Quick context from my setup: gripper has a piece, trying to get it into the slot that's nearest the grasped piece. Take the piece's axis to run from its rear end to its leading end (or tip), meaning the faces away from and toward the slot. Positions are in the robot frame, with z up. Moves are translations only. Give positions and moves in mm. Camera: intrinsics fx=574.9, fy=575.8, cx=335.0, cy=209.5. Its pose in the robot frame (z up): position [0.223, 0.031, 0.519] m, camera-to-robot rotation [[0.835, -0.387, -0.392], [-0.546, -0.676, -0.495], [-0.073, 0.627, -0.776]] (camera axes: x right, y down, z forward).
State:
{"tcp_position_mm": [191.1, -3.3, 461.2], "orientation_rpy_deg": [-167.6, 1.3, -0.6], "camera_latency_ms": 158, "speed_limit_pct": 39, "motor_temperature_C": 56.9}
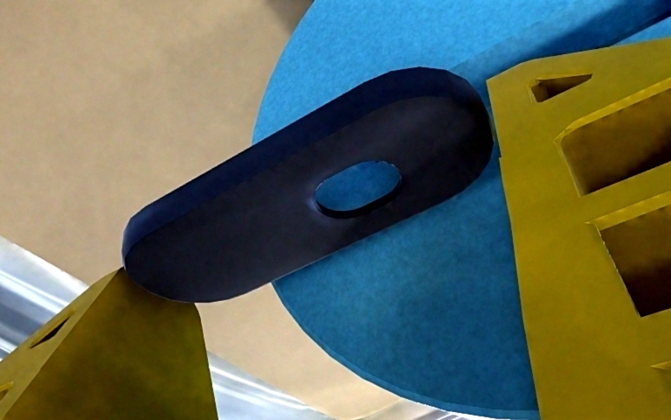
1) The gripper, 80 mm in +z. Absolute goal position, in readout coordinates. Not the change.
[191.1, -3.3, 541.2]
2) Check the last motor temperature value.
56.9 C
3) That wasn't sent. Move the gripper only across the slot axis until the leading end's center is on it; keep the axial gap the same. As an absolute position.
[218.2, 5.1, 440.7]
